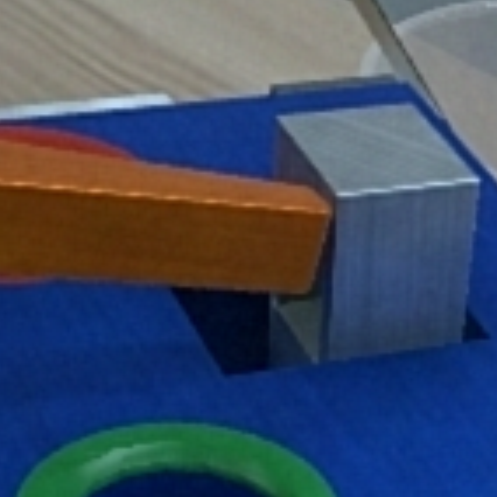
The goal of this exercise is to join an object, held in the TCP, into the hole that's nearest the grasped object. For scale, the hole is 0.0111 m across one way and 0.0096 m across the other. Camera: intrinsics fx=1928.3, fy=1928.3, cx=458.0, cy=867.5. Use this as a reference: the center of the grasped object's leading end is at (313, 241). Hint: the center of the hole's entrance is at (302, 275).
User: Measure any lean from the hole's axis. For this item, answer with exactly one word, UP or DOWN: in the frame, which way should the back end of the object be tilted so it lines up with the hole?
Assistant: DOWN

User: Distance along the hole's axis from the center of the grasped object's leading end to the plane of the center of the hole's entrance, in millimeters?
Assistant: 1.8 mm

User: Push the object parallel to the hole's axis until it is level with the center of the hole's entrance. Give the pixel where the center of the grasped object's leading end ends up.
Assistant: (331, 239)

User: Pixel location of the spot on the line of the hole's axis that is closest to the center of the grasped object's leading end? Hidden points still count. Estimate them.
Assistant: (284, 278)

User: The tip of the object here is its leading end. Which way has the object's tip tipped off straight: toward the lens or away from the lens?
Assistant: Away from the lens, by 12°.

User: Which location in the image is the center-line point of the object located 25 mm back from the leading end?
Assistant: (52, 220)

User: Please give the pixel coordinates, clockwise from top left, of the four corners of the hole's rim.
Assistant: (286, 194), (323, 245), (317, 355), (282, 304)

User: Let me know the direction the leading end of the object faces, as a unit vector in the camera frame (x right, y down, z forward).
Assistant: [0.82, -0.11, 0.56]

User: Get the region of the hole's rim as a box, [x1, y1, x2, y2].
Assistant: [282, 194, 323, 355]

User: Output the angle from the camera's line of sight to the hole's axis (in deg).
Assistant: 71°

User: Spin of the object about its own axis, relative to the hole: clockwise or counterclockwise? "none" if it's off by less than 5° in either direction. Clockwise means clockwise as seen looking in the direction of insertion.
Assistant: none

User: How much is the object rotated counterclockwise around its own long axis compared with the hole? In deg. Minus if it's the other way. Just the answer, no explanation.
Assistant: 1

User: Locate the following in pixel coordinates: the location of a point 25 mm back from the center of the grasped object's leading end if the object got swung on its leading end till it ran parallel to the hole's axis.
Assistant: (38, 274)

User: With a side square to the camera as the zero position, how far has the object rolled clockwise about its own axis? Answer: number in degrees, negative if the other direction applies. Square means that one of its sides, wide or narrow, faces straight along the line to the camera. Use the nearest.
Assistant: 24

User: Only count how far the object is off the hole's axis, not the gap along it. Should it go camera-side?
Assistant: No.
